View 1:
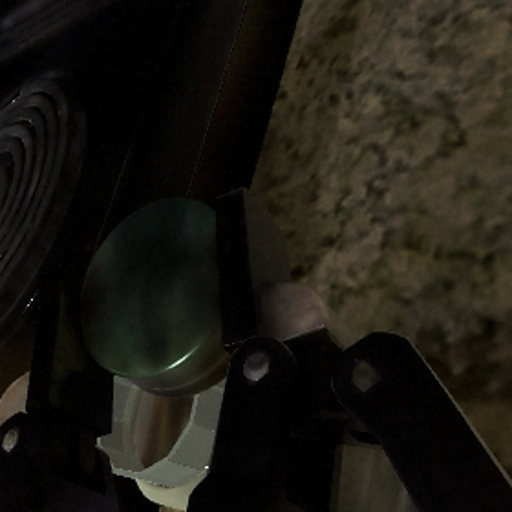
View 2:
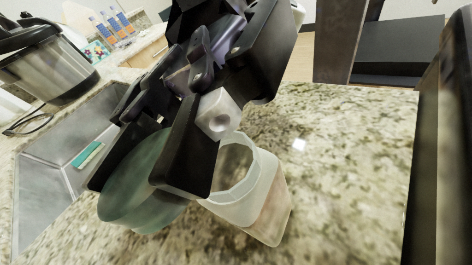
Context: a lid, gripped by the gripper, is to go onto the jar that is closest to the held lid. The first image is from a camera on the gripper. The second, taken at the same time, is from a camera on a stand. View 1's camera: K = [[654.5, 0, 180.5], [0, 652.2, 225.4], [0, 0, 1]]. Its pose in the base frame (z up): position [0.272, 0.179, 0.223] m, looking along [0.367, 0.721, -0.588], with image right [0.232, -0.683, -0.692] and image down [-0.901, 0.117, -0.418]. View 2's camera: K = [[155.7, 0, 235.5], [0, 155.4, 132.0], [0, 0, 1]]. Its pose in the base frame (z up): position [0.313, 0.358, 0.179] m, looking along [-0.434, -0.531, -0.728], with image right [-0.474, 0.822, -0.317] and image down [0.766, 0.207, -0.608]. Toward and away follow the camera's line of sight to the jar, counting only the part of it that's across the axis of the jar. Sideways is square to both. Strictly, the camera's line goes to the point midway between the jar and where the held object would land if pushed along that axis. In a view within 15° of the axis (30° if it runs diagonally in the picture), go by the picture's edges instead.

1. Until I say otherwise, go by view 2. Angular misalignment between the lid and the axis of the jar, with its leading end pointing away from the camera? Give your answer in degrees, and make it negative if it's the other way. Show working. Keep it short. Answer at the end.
If it were straight, the lid would be seen about 46° from end-on
It's seen about 58° from end-on
Its tail end leans 58 - 46 = 12° farther from the camera, so its leading end points closer to the camera
Final answer: -12

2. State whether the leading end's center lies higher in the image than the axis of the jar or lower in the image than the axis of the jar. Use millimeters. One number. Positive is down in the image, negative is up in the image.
24.5

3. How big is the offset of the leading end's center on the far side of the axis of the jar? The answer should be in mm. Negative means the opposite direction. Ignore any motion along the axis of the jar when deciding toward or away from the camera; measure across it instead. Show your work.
View 2: leading end at [168, 180], jar at [220, 158]
View 1: leading end at [186, 306], jar at [144, 398]
Let g be the gap along the axis, d the offset away from view 2's camera, and s the offset downward in view 2
s ≈ 24.5 mm
In view 2 it looks 7.4 mm out along the axis: 0.62 g + 0.76 d - 0.18 s = 7.4
In view 1 it looks -2.3 mm out along the axis: 0.77 g - 0.64 d - 0.03 s = -2.3
Solving: g = 6.5 mm, d = 10.2 mm
Final answer: 10.2

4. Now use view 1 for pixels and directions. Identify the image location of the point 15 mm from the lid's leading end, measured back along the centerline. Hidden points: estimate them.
[151, 284]

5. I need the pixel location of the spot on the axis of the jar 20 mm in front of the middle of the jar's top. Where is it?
[83, 376]

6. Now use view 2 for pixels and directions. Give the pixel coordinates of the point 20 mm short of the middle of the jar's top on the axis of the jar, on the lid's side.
[202, 135]

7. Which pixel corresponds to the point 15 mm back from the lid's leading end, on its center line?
[142, 164]

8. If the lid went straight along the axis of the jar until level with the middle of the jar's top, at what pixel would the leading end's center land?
[176, 185]

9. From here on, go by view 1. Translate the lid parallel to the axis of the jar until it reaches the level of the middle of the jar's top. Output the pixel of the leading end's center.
[204, 314]

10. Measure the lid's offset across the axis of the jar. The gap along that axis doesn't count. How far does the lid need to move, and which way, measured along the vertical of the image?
25.0 mm toward the bottom

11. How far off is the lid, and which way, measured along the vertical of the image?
25.0 mm toward the top

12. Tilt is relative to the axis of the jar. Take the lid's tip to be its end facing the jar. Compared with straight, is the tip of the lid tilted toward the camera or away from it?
The tip is tilted 11° away from the camera.

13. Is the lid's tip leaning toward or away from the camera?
It's leaning away from the camera.
